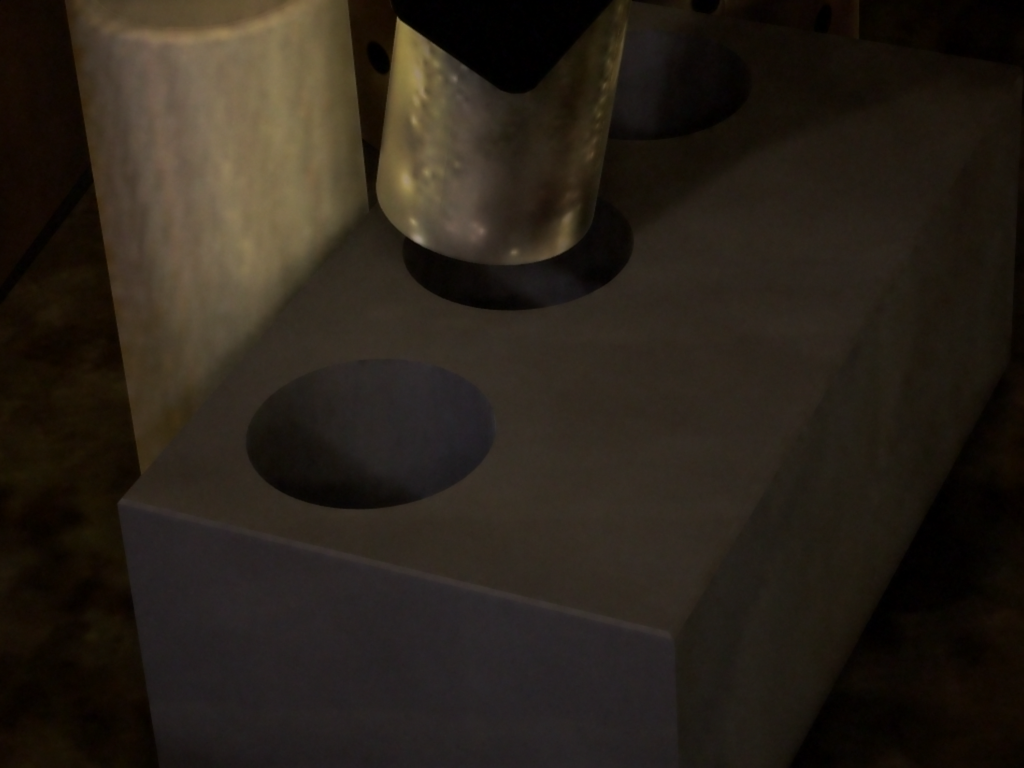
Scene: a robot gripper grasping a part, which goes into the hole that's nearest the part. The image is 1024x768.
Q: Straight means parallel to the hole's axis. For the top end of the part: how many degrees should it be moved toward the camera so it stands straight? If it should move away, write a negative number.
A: -2.9°

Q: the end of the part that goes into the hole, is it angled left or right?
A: left

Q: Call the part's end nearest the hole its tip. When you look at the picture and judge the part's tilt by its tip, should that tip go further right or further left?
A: The tip should go further right.

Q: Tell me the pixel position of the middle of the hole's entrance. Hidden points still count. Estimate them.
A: x=517, y=244

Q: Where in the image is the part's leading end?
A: x=484, y=202

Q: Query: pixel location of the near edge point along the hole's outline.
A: x=522, y=310

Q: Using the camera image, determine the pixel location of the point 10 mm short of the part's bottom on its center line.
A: x=493, y=141

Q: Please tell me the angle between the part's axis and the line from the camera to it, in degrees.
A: 55.4

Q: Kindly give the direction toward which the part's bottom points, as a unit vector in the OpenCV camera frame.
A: [-0.13, 0.78, 0.61]

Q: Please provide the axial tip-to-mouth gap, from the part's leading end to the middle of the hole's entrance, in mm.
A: 7.0

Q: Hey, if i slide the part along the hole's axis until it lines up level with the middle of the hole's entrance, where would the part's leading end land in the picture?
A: x=487, y=245

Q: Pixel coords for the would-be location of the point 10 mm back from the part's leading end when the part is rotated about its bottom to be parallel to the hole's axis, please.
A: x=480, y=139

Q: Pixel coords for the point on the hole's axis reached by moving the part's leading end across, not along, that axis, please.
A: x=515, y=201
